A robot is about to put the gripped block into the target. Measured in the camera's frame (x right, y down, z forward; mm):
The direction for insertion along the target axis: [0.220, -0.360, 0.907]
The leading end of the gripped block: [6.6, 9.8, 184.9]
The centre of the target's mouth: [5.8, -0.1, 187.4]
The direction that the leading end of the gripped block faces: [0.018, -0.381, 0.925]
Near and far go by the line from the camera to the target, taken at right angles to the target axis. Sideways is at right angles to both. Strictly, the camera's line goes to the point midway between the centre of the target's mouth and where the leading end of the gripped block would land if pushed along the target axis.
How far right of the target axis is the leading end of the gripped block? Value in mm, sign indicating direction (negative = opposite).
5

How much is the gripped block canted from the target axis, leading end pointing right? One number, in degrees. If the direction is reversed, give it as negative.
-11

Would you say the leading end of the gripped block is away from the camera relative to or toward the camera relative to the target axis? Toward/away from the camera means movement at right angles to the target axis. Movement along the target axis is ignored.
Away
